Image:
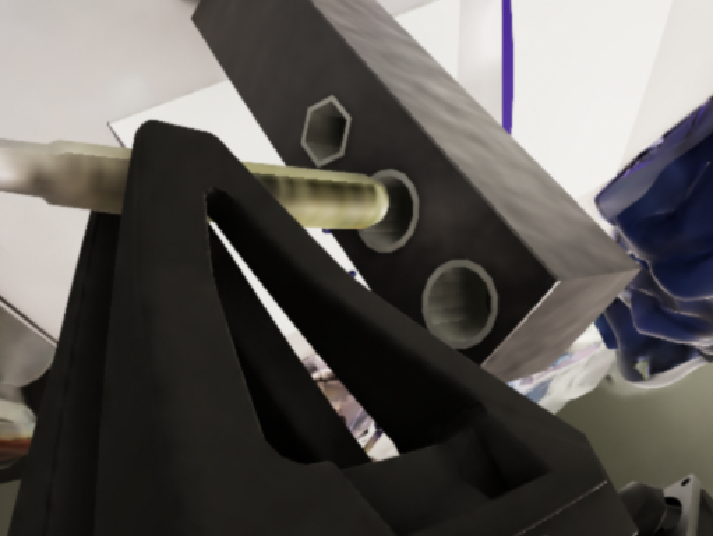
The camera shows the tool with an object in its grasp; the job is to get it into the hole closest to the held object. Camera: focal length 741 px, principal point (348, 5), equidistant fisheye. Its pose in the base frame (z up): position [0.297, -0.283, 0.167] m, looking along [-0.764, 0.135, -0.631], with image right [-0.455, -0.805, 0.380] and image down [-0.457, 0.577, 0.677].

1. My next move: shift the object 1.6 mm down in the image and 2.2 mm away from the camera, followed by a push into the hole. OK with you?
Not yet. Swing the object's tail end 3° away from the camera, pivoting on its leading end. Then make that move, and slide it straight in.
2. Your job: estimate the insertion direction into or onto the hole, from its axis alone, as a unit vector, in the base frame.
[-0.94, -0.34, 0.00]
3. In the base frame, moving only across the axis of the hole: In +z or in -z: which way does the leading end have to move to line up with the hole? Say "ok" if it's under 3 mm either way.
ok
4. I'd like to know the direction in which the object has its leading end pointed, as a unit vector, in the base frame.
[-0.95, -0.30, -0.04]
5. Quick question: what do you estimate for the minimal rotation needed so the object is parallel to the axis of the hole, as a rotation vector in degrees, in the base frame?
[-1, 2, 2]
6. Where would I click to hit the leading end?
(376, 202)
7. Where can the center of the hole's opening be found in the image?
(385, 210)
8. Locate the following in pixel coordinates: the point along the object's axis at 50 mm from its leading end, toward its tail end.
(177, 187)
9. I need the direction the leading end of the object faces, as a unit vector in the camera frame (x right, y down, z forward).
[0.66, 0.24, 0.71]
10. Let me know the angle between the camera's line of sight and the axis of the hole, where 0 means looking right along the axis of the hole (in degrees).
42°
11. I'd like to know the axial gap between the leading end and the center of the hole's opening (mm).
5.7 mm
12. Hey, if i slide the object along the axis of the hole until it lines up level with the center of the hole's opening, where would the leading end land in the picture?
(393, 204)
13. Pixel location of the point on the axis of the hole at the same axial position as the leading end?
(367, 209)
